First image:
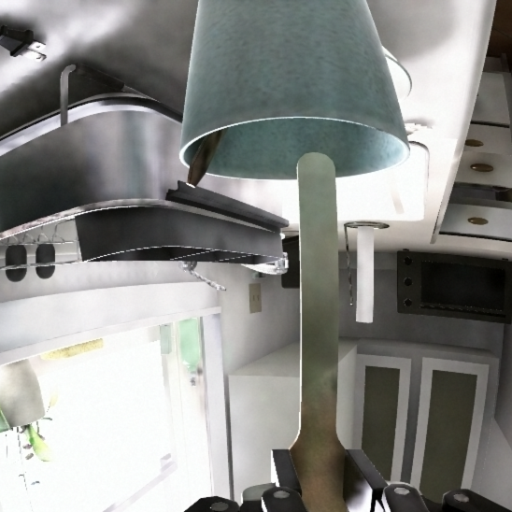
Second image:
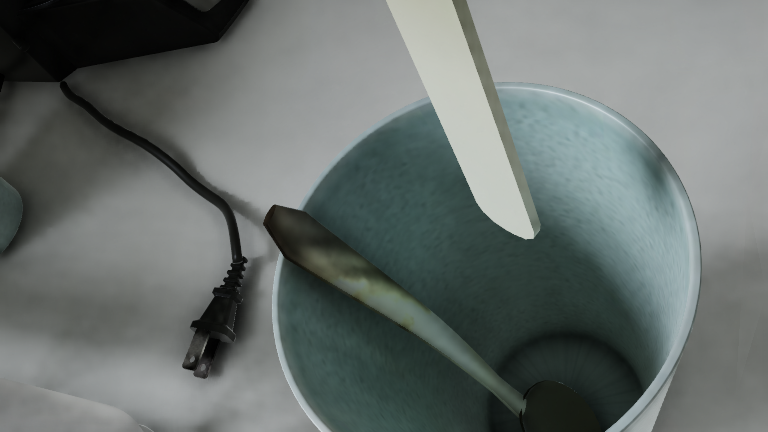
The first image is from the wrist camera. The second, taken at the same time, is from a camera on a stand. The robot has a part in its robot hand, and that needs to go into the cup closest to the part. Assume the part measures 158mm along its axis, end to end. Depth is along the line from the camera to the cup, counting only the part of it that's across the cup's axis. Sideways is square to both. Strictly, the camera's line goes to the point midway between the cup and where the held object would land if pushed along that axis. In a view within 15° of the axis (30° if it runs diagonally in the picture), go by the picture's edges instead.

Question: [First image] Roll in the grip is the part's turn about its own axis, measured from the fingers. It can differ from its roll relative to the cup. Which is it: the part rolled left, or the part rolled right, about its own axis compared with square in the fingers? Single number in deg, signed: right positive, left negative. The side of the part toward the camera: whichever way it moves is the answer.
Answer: +1
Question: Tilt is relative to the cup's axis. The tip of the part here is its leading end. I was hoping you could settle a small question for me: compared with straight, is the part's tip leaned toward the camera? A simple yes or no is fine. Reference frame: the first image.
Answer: No
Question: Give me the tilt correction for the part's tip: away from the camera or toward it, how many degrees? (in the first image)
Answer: Toward the camera, 4°
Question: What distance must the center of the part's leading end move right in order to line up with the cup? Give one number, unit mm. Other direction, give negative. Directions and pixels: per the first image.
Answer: -8
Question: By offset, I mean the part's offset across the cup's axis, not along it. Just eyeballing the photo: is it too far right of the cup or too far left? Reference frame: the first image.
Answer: It's too far right.
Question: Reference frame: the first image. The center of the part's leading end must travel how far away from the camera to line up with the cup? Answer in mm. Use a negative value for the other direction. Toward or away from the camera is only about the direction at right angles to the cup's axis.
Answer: +9
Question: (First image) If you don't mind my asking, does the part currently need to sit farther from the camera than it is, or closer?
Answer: farther
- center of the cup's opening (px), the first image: (295, 155)
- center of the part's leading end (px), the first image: (315, 153)
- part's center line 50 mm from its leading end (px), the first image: (319, 278)
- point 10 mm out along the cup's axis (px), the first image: (296, 178)
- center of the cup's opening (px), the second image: (463, 259)
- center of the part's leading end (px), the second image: (513, 228)
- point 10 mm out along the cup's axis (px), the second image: (449, 238)
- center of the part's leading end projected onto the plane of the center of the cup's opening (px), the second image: (515, 232)
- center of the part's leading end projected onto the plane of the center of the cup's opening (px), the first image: (314, 148)
